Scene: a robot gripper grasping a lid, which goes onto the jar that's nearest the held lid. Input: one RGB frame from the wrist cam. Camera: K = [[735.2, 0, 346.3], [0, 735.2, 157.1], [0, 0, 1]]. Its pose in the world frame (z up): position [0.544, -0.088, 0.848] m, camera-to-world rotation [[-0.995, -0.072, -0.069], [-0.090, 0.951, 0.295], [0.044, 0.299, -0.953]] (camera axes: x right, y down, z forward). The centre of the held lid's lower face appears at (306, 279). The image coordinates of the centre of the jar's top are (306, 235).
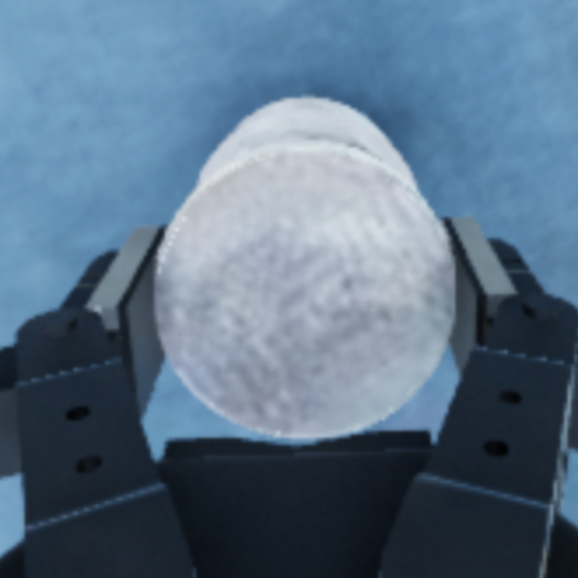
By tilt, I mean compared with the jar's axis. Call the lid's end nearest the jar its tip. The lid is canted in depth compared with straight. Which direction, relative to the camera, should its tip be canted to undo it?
Toward the camera

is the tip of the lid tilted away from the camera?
yes

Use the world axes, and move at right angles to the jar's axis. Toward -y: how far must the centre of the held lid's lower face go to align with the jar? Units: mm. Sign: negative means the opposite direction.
0

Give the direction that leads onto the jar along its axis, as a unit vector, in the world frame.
[0.00, 0.00, -1.00]

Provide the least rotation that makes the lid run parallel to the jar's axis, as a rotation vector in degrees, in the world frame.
[-8, -1, 0]

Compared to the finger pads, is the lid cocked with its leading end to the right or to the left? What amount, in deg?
0 deg

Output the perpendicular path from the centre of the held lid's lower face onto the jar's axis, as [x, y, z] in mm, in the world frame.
[0.2, -0.1, 0.0]
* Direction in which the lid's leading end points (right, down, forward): [-0.04, -0.17, 0.98]
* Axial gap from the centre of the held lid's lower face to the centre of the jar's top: 21 mm
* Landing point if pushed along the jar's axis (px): (307, 236)
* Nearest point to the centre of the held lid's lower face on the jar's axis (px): (305, 278)
